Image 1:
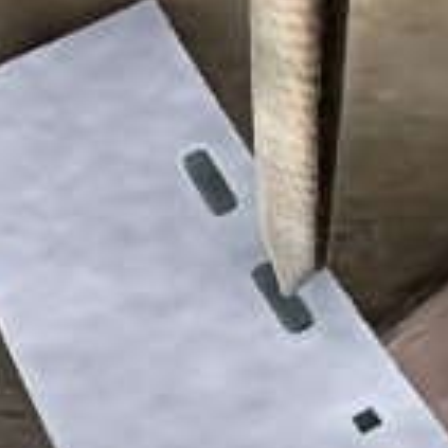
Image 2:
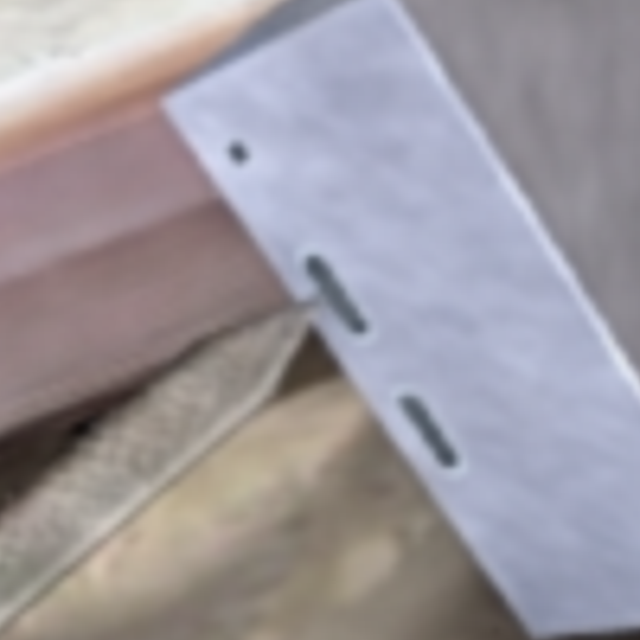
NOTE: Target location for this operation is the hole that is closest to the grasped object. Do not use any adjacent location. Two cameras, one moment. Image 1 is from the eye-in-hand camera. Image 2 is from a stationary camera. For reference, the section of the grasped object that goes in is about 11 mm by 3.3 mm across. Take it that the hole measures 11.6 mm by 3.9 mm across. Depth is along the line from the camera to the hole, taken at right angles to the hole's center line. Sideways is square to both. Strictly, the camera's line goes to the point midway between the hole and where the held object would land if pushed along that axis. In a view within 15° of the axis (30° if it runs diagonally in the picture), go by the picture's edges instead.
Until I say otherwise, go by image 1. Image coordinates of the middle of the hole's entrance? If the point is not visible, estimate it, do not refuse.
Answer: (282, 296)
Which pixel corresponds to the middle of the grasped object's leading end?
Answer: (291, 291)
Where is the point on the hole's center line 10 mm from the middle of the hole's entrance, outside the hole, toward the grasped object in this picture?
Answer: (261, 268)
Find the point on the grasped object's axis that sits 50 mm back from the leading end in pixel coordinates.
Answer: (299, 62)
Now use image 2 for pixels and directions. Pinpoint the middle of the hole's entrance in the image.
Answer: (336, 296)
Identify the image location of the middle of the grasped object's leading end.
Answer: (318, 301)
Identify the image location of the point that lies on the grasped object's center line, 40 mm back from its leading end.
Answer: (68, 512)
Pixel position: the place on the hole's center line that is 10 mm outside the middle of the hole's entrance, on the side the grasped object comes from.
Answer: (289, 344)
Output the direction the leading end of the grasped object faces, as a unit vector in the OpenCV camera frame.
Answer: [0.68, -0.61, 0.42]
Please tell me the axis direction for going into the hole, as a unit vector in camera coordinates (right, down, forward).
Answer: [0.50, -0.60, 0.63]
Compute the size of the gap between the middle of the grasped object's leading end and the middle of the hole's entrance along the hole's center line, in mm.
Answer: 1.7 mm
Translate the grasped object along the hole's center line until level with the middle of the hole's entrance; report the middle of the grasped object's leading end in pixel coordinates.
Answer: (325, 293)
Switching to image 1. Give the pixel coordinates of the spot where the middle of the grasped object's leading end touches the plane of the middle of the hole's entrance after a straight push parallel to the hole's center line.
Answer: (294, 295)
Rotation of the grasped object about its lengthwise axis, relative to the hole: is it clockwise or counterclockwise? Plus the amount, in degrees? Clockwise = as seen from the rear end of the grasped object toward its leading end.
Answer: Counterclockwise, 12°
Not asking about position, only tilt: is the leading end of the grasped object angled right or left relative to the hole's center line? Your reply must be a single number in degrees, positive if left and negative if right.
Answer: 15
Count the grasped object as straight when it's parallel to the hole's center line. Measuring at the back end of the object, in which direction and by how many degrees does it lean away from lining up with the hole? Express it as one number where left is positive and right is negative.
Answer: -15°
